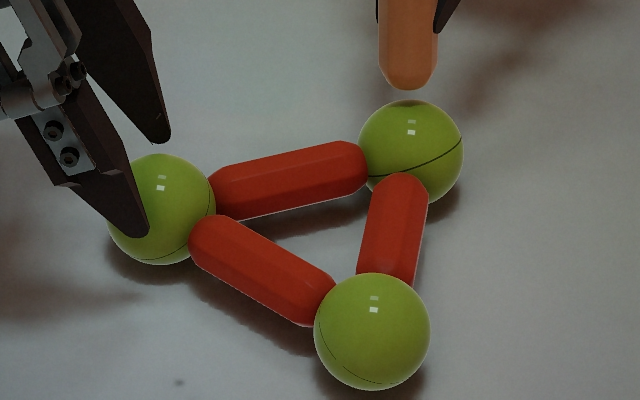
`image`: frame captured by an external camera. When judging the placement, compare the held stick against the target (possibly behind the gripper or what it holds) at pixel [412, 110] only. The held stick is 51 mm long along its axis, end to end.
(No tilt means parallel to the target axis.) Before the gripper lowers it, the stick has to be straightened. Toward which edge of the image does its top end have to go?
Right
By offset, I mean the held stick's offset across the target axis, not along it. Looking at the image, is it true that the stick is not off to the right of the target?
Yes
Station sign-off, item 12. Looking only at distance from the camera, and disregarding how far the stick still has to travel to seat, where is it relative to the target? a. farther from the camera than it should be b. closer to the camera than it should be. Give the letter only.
a
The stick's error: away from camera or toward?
Away from the camera.
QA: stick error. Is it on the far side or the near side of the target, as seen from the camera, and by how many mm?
Far side, 10 mm
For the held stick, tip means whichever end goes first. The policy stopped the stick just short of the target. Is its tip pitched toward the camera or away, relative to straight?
Its tip is pitched toward the camera.
